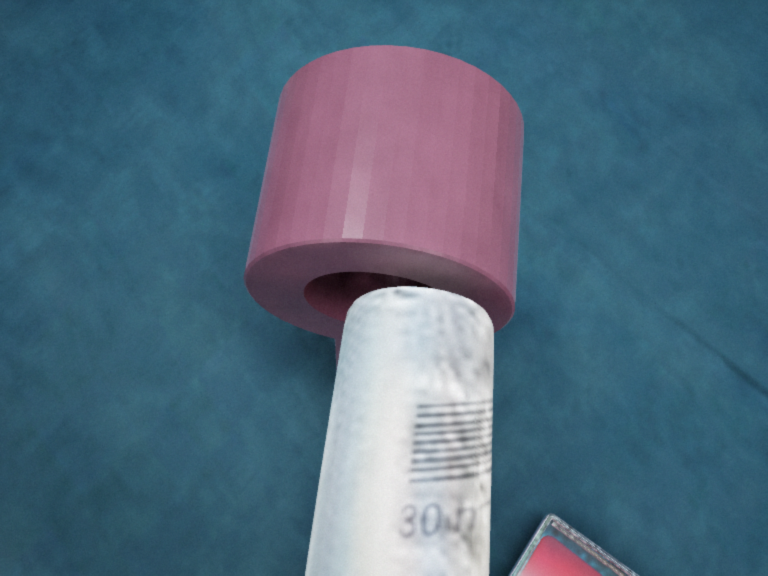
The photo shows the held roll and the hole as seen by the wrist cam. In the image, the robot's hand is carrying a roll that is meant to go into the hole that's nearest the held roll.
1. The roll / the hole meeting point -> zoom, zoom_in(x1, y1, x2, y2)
zoom_in(180, 116, 640, 576)
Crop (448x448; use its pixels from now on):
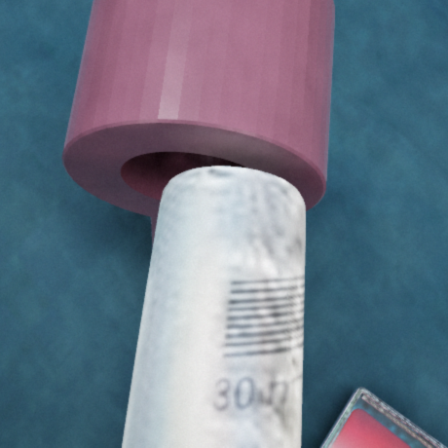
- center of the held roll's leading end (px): [233, 196]
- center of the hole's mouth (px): [192, 182]
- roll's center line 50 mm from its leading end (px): [214, 404]
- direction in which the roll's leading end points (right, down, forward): [0.10, -0.87, 0.48]
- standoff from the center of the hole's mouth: 6.8 mm
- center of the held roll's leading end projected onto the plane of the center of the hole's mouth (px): [236, 171]
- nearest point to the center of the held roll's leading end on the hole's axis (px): [189, 206]
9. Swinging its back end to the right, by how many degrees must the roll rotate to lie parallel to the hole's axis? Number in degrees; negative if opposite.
0
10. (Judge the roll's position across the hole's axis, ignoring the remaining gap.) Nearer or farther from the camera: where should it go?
farther
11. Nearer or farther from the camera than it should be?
nearer
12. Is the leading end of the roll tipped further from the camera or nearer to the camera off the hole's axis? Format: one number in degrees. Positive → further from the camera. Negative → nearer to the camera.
+5
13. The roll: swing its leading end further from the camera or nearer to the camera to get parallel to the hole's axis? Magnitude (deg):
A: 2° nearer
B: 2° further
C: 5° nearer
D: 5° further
C
